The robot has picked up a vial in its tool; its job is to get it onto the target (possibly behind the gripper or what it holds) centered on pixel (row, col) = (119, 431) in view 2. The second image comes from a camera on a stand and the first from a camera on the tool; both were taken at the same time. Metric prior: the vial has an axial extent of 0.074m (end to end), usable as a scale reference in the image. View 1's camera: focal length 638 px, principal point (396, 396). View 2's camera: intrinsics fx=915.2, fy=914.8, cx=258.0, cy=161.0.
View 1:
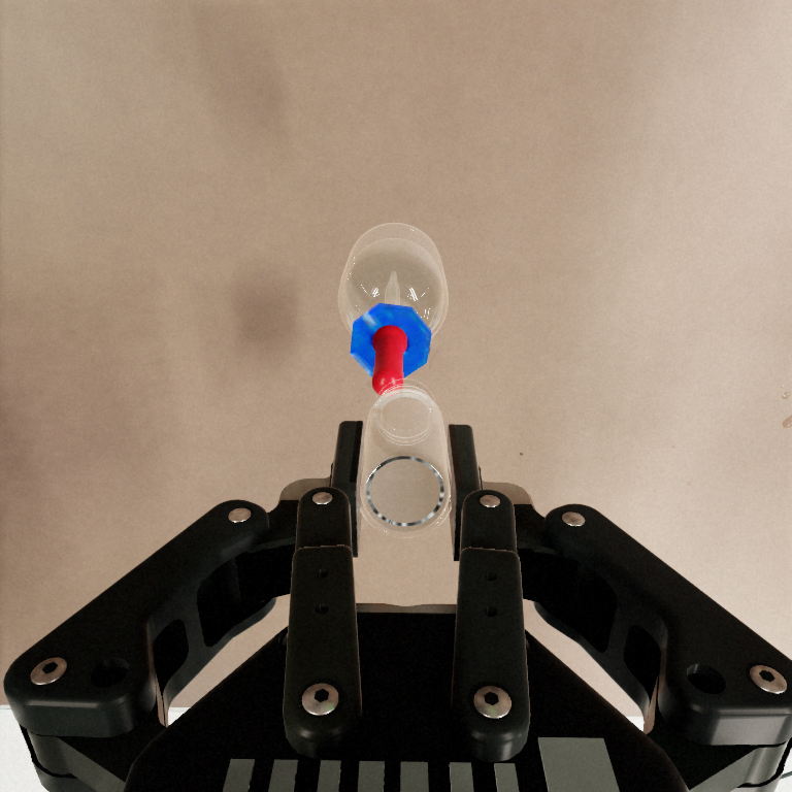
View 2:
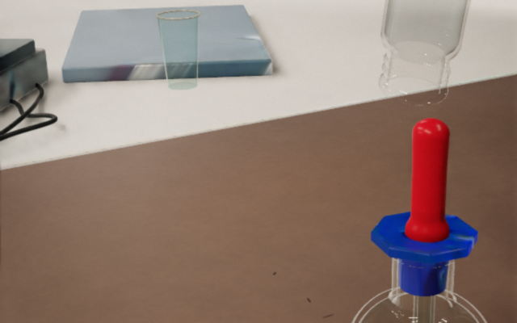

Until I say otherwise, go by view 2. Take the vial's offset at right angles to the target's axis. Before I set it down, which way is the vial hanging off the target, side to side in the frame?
Left
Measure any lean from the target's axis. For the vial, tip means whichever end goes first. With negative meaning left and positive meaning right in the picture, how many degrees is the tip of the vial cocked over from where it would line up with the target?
-7°
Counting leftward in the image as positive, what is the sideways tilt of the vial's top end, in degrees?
-7°
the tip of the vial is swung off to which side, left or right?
left
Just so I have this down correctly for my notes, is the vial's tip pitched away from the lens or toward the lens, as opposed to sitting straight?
Away
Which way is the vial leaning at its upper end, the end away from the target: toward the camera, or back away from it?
Toward the camera
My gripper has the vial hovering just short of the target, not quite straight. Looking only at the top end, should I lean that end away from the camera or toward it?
Away from the camera.
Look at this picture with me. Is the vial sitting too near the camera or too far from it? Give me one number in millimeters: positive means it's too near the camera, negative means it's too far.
+3 mm
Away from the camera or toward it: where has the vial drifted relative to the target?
Toward it
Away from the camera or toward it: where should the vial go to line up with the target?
Away from it
